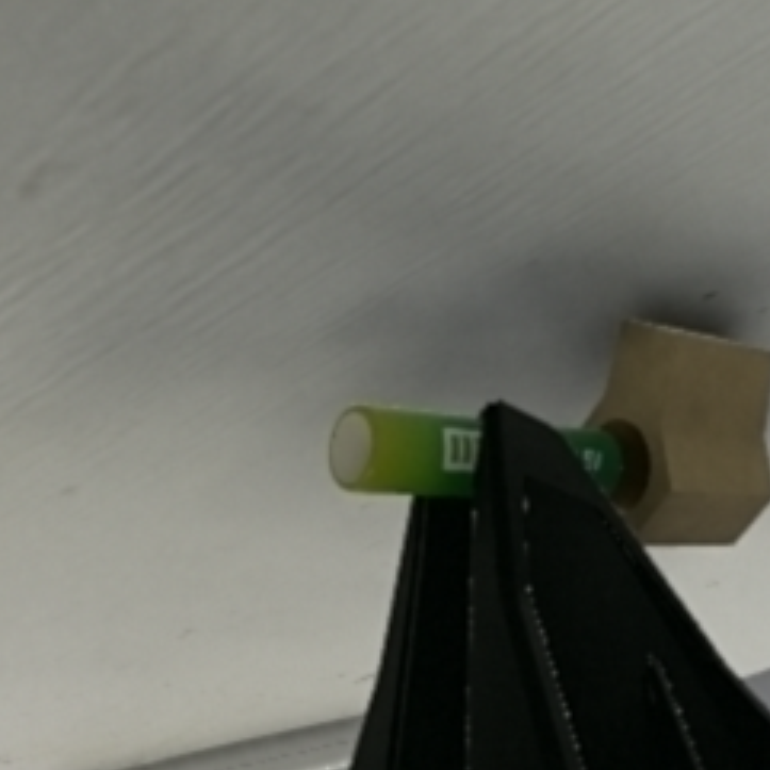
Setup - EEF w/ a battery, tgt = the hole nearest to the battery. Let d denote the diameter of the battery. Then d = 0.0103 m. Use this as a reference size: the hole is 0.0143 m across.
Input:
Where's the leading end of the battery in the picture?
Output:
(602, 464)

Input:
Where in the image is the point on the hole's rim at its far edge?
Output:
(584, 464)

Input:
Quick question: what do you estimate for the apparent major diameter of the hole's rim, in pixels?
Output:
96

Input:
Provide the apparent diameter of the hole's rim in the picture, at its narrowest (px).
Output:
66

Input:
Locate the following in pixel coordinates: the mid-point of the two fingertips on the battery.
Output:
(534, 457)

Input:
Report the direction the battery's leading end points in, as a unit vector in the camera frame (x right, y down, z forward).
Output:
[0.68, 0.20, 0.70]

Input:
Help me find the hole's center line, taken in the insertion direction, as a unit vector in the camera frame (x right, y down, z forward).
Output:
[0.75, 0.19, 0.64]

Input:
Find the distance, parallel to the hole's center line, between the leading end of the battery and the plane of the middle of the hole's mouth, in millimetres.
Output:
3.4 mm

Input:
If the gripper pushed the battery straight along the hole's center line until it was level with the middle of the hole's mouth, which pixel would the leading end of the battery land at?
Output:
(618, 465)

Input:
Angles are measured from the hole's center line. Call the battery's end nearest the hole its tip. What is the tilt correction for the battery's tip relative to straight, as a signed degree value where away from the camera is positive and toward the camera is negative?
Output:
-5°

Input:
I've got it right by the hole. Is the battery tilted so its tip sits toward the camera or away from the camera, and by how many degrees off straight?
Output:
Tip away from the camera, 5°

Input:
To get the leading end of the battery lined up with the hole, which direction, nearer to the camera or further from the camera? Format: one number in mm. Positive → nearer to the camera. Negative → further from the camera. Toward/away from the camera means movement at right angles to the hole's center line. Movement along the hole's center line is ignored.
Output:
-0.4
